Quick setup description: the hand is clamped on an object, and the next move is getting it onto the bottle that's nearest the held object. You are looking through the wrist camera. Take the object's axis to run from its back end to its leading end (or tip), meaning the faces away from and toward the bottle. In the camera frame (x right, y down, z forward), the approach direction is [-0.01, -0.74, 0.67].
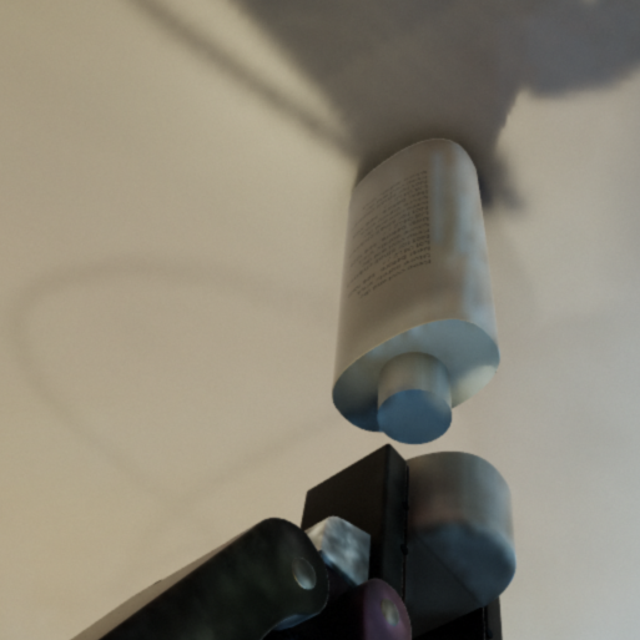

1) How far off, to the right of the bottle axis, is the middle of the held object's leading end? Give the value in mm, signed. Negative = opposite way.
-1.8
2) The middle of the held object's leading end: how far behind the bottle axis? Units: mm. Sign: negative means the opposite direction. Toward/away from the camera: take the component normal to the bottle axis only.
-2.3
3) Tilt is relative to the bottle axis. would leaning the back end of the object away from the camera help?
yes
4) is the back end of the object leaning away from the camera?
no
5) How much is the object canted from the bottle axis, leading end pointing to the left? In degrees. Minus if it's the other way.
-3
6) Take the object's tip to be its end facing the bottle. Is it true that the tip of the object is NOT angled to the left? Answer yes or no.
yes
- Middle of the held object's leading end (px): (408, 519)
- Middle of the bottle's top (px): (414, 418)
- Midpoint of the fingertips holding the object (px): (405, 526)
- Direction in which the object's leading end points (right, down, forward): [0.04, -0.64, 0.77]
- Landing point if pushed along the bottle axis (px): (407, 411)
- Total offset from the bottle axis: 2.9 mm
